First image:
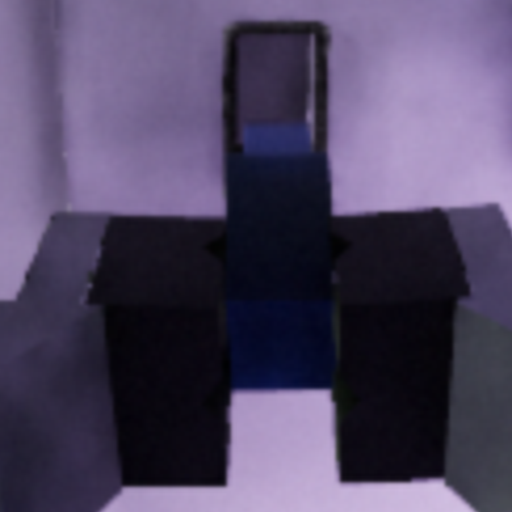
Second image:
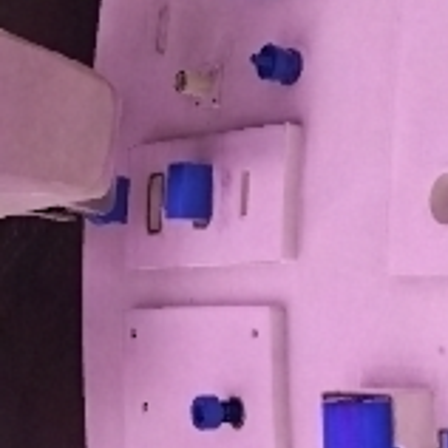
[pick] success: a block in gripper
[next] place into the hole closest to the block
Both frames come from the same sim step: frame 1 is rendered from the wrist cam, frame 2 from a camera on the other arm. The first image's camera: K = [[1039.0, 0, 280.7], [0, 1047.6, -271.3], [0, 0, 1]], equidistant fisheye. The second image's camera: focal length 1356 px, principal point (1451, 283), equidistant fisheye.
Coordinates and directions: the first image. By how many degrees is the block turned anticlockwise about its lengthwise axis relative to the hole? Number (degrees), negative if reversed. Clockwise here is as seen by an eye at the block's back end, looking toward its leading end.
3
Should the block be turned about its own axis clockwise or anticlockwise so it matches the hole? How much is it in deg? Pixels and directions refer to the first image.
Clockwise, 3 degrees
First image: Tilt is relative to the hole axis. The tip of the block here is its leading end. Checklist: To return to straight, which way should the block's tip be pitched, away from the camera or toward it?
The tip should be pitched 4° toward the camera.
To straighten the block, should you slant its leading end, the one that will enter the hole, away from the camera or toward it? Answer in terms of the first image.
toward
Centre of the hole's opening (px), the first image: (275, 115)
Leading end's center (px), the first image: (279, 196)
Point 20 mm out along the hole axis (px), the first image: (283, 211)
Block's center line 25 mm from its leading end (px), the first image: (284, 342)
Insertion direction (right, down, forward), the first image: [-0.04, -0.14, 0.99]
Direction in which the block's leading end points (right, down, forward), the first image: [-0.02, -0.07, 1.00]
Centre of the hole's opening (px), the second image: (155, 203)
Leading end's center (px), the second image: (124, 201)
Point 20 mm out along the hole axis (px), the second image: (118, 199)
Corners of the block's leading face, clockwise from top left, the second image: (122, 179), (130, 177), (127, 223), (119, 225)
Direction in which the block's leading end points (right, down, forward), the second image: [0.03, 0.09, 1.00]
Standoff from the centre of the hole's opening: 16 mm
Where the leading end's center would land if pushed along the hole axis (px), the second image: (154, 204)
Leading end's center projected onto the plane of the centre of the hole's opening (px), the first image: (274, 118)
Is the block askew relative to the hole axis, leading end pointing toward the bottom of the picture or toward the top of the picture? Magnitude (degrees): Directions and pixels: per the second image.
Down, 4 degrees
